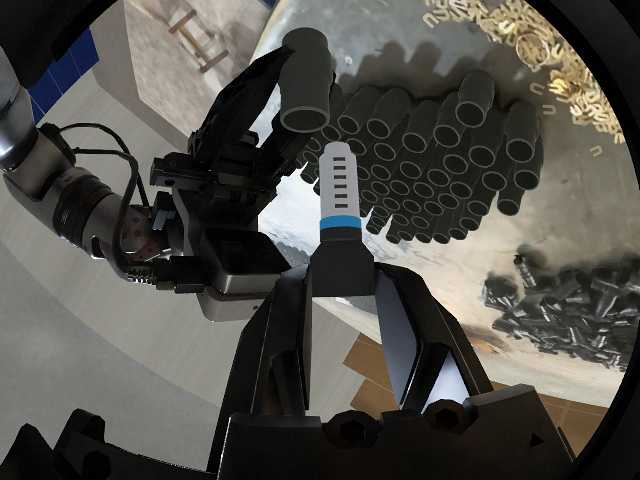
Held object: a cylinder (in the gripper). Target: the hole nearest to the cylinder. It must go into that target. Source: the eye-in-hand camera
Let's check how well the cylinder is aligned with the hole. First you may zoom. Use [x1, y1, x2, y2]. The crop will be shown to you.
[220, 40, 460, 280]
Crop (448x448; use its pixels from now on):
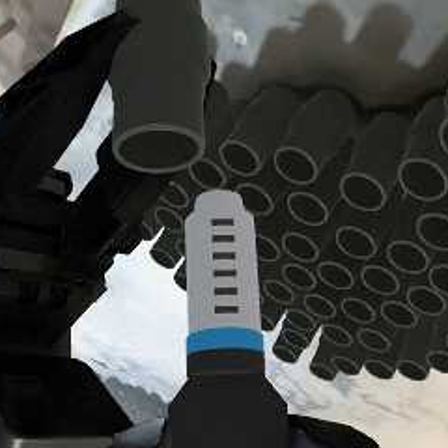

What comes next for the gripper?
Move the cylinder 12.9 mm left and 1.3 mm away from the camera. Then slide it straight in.
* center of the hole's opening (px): (158, 152)
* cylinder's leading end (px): (218, 200)
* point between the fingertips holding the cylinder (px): (227, 426)
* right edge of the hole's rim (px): (199, 150)
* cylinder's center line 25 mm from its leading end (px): (223, 311)
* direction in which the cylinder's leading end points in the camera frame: [-0.02, -0.99, 0.16]
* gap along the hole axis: 13.8 mm
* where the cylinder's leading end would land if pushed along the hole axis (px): (215, 147)
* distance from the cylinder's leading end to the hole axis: 12.9 mm
